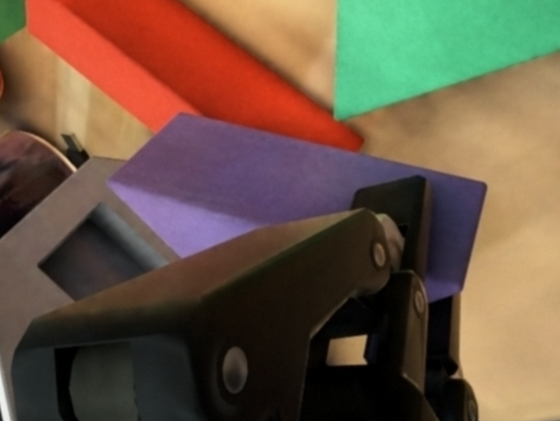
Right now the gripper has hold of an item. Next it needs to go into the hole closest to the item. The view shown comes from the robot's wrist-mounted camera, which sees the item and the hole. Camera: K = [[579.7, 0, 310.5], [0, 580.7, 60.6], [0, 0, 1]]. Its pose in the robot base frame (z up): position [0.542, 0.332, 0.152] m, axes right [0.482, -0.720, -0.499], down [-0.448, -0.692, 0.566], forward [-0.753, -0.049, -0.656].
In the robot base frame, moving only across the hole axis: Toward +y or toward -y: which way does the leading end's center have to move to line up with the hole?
+y

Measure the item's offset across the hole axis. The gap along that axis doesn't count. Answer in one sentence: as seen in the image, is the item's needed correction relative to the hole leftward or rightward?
Its needed correction is leftward.

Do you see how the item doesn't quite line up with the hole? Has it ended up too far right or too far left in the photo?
It's ended up too far right.

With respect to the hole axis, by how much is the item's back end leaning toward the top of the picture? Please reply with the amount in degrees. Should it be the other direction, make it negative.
+7

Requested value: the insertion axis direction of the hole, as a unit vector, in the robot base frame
[-1.00, 0.00, 0.00]

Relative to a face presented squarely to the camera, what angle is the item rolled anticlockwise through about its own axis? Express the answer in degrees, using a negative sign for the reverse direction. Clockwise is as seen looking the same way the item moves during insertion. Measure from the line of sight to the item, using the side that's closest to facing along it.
+18

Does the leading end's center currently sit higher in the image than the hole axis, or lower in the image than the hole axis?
higher

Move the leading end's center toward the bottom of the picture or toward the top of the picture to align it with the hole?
down

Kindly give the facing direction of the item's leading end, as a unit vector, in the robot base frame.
[-0.98, 0.06, 0.19]

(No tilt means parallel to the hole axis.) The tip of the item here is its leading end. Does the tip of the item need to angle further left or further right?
Further right

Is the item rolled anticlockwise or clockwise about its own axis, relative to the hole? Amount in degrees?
0°

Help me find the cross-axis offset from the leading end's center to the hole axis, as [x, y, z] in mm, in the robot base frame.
[0.0, 1.1, 4.5]

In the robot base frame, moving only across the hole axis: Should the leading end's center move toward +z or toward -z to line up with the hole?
+z
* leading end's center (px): (224, 226)
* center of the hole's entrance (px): (130, 287)
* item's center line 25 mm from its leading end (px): (267, 198)
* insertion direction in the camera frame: [-0.48, 0.45, 0.75]
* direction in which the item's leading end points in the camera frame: [-0.61, 0.51, 0.61]
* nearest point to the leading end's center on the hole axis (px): (213, 234)
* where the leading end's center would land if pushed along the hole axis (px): (139, 280)
